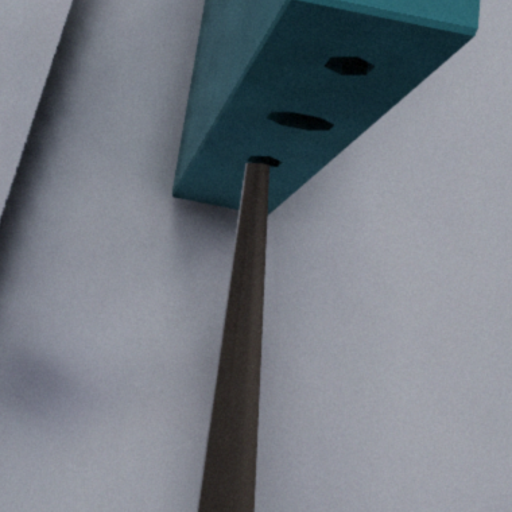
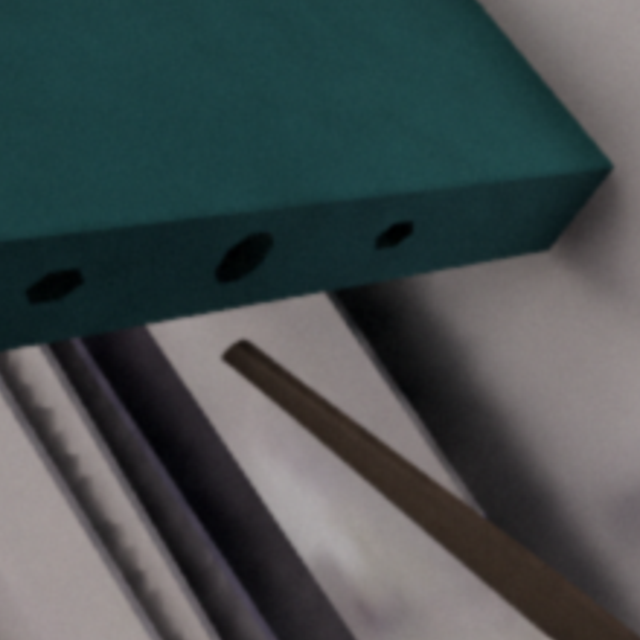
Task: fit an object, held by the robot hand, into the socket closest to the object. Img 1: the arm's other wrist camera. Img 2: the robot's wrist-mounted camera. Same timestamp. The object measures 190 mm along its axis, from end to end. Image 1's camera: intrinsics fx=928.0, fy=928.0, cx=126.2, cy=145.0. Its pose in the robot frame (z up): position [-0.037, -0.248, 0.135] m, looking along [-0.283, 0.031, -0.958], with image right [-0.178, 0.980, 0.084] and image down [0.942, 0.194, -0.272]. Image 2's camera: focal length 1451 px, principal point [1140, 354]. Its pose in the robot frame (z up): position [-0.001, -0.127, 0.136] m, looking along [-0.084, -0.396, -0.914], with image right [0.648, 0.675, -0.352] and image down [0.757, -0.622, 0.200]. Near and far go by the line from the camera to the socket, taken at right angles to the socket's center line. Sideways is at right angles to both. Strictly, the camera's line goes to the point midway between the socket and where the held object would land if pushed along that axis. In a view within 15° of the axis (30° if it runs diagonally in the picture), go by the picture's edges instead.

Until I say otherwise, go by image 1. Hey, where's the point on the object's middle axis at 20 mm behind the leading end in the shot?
[239, 365]
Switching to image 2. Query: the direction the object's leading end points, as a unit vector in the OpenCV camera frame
[-0.76, -0.64, -0.07]
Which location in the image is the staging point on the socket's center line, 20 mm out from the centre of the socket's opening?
[378, 427]
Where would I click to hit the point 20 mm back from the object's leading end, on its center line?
[414, 493]
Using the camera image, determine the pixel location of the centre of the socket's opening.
[244, 257]
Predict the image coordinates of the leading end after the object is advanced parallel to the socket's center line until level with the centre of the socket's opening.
[191, 294]
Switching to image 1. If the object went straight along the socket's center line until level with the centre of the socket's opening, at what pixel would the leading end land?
[266, 104]
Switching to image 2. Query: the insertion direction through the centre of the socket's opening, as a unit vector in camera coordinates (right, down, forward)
[-0.65, -0.76, 0.08]
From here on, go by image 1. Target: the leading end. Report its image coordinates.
[257, 164]
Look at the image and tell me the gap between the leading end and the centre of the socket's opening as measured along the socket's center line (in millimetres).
6.5 mm
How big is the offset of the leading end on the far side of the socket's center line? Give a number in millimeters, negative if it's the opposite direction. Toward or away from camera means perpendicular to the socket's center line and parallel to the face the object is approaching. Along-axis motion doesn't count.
-3.9
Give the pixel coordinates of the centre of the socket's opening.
[300, 121]
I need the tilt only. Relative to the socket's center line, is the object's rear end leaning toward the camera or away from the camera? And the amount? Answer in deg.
away, 12.3°
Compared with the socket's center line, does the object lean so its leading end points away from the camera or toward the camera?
toward
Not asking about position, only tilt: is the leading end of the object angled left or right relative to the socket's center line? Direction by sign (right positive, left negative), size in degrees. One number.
-2.7
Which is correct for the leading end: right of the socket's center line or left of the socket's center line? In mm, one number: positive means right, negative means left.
-3.7
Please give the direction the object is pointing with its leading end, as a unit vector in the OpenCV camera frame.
[0.10, -0.99, 0.08]
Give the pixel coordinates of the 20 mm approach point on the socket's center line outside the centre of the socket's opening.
[274, 309]
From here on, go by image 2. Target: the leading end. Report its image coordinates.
[235, 349]
